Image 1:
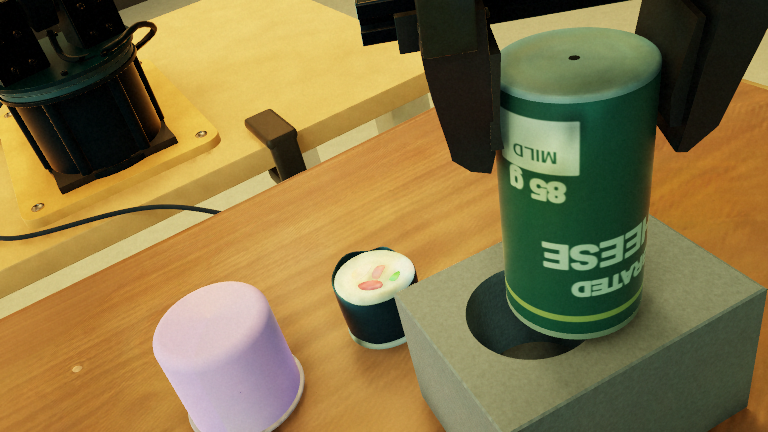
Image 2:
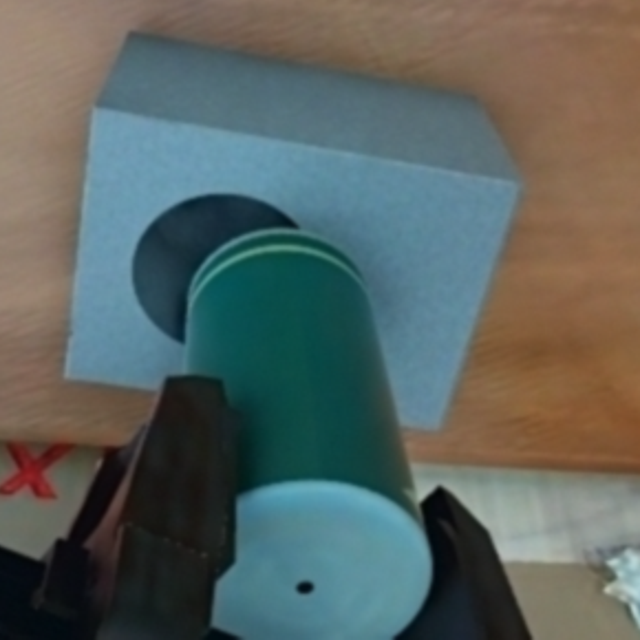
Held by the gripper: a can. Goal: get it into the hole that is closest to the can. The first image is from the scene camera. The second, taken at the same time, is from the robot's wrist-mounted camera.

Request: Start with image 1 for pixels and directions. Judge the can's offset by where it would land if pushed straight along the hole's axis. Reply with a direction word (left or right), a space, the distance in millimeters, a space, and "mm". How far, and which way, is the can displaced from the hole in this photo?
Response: right 12.8 mm
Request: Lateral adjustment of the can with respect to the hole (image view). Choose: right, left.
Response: Left
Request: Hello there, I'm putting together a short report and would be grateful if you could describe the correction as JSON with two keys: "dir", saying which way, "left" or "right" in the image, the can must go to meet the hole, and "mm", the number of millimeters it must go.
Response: {"dir": "left", "mm": 12.8}
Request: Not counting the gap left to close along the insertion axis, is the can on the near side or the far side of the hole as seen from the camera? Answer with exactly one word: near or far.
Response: far
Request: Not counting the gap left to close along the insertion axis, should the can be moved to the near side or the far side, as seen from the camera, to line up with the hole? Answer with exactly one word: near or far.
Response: near
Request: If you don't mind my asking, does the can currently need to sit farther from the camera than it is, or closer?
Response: closer
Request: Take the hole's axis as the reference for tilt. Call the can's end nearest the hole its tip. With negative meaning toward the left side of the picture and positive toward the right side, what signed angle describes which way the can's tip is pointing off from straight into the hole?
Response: -2.7°
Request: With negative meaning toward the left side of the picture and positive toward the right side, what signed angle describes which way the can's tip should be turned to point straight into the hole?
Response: +2.7°
